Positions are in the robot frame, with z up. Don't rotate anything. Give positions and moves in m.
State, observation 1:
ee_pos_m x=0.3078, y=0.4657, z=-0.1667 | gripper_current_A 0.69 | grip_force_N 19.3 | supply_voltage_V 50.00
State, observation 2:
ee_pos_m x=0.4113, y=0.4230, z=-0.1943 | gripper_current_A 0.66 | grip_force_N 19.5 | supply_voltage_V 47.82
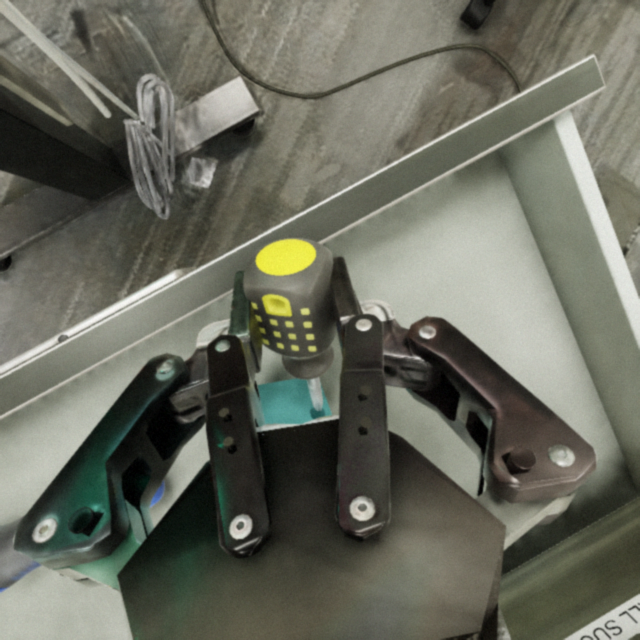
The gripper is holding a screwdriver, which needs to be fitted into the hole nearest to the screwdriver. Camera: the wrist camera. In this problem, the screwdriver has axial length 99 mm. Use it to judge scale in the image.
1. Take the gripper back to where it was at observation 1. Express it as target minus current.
x=-0.1035, y=0.0427, z=0.0276
